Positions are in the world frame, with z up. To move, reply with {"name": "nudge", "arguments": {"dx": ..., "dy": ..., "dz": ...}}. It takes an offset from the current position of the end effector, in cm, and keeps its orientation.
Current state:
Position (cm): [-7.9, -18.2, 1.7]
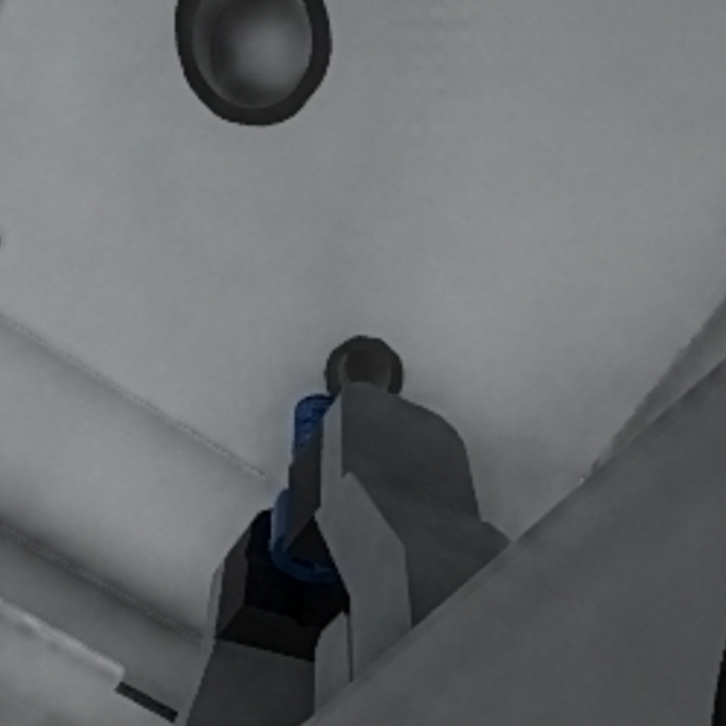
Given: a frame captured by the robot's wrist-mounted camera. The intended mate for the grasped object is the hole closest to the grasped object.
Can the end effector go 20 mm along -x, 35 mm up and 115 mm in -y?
{"name": "nudge", "arguments": {"dx": -2.0, "dy": -11.5, "dz": 3.5}}
